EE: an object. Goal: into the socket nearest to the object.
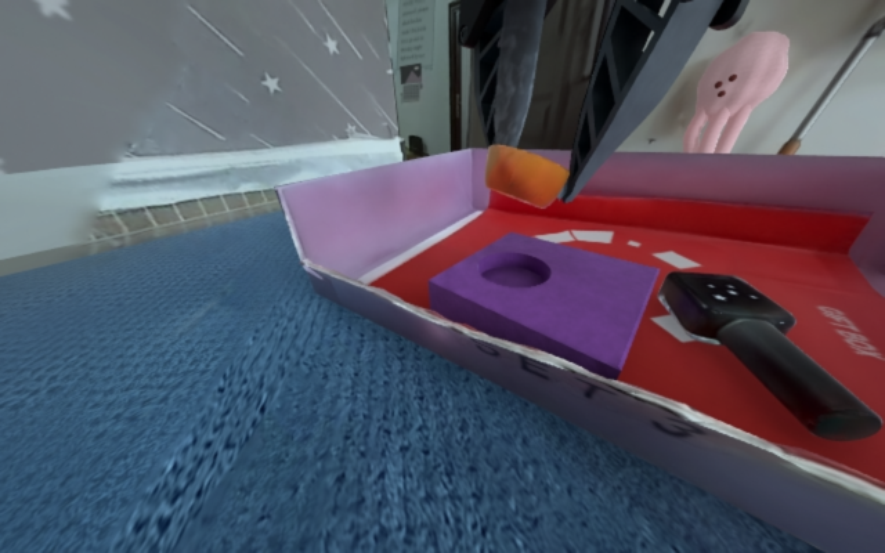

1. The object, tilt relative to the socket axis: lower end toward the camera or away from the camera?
toward
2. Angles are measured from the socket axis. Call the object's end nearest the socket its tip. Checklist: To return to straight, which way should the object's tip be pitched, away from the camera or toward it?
The tip should be pitched 17° away from the camera.
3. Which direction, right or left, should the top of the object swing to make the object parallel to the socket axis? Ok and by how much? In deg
18° left
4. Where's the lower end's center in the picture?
[514, 197]
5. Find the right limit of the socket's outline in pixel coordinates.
[551, 271]
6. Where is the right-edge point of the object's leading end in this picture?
[545, 209]
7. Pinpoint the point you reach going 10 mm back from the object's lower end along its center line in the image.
[523, 176]
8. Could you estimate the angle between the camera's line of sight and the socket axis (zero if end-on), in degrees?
61
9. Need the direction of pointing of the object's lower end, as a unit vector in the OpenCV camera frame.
[-0.34, 0.88, 0.32]
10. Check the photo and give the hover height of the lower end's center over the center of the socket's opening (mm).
37.4
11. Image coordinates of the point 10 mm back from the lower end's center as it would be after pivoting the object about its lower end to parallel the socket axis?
[516, 175]
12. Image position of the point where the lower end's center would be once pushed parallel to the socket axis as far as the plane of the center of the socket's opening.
[507, 266]
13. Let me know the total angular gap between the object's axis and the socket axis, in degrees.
25
